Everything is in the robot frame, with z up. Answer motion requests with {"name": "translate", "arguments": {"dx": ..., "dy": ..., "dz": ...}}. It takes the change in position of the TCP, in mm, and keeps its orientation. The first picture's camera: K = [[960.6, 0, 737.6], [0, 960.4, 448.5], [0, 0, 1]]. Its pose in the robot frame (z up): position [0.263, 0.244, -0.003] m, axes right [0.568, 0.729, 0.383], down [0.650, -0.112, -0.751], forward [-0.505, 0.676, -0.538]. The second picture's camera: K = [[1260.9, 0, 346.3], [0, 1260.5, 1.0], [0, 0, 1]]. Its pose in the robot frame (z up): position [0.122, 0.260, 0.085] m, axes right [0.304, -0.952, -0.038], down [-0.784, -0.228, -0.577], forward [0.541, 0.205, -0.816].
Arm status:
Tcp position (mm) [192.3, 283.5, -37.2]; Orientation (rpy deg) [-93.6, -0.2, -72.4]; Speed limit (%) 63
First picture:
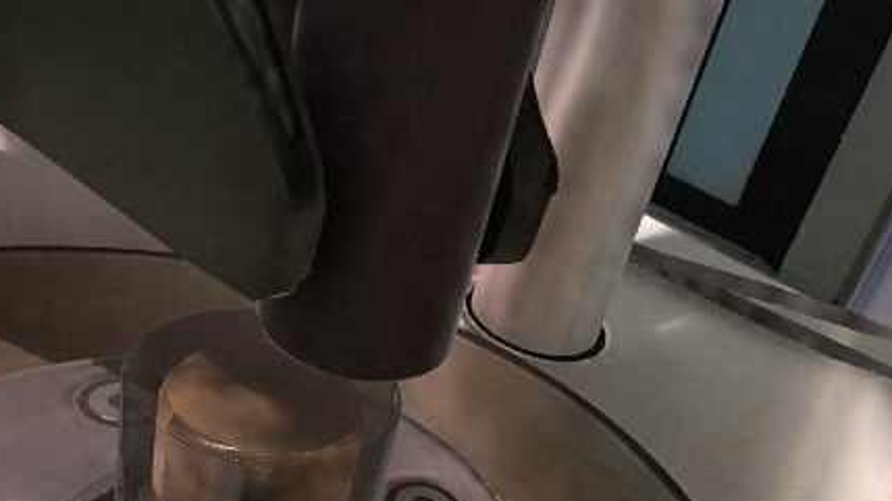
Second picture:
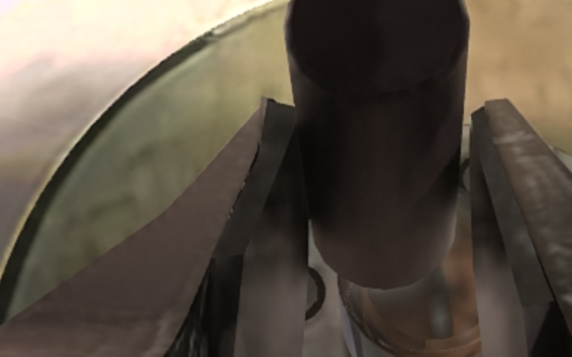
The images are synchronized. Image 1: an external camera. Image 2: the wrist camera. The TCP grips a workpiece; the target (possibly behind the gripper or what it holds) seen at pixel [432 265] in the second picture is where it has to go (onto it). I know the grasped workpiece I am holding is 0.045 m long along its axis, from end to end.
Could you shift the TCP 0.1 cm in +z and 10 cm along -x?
{"name": "translate", "arguments": {"dx": -100.0, "dy": 0.0, "dz": 1.0}}
